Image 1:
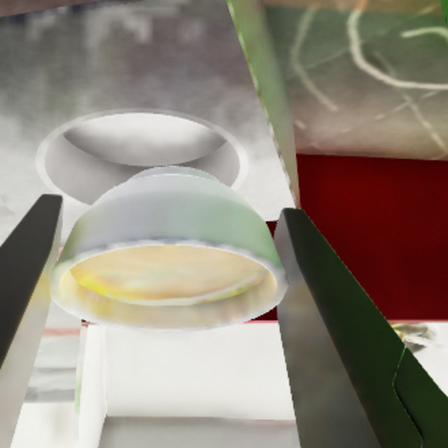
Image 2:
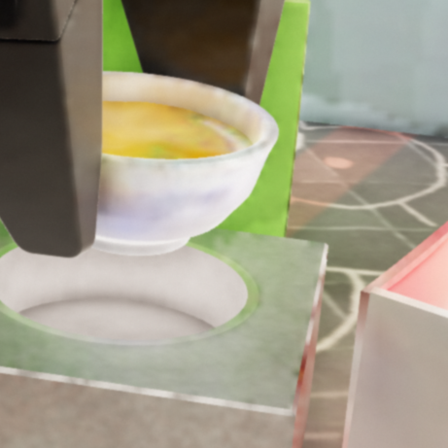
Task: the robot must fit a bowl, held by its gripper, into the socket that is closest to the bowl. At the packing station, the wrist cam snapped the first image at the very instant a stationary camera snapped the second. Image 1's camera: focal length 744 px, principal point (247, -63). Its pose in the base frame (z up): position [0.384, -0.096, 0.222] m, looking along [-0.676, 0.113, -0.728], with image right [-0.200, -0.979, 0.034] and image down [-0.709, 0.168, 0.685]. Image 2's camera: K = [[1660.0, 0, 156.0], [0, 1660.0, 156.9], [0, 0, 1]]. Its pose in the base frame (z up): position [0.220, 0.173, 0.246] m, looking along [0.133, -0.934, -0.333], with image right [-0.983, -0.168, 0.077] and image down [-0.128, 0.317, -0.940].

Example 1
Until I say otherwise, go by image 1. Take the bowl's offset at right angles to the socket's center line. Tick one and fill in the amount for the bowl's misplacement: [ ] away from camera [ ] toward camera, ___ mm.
Toward camera, 2 mm

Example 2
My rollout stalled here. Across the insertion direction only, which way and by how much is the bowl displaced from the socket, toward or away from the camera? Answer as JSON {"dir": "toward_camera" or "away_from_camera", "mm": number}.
{"dir": "toward_camera", "mm": 2}

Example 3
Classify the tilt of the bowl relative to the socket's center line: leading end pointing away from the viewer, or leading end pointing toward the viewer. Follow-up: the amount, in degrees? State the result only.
toward, 1°

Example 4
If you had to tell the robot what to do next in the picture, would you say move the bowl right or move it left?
I'd say move it left.
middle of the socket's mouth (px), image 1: (143, 168)
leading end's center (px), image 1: (173, 190)
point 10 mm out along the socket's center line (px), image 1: (139, 216)
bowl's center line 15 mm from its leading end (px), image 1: (170, 269)
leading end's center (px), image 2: (128, 231)
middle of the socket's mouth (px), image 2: (119, 282)
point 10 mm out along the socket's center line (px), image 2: (123, 220)
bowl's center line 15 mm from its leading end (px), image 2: (136, 138)
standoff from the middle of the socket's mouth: 6 mm
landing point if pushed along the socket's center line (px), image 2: (125, 265)
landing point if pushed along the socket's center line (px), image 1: (174, 163)
